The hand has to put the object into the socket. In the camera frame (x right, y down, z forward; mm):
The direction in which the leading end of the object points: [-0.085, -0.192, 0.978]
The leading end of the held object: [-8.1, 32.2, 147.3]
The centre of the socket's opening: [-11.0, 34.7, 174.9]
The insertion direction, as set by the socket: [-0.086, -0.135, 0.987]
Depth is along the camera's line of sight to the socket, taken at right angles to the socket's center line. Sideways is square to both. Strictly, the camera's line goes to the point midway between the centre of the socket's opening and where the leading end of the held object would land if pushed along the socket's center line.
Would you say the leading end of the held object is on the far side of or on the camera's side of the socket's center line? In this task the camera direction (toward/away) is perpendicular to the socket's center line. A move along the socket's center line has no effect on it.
Camera's side

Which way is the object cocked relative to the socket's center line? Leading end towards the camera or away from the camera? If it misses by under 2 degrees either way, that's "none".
Towards

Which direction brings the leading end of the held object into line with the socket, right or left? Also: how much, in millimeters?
Left, 1 mm
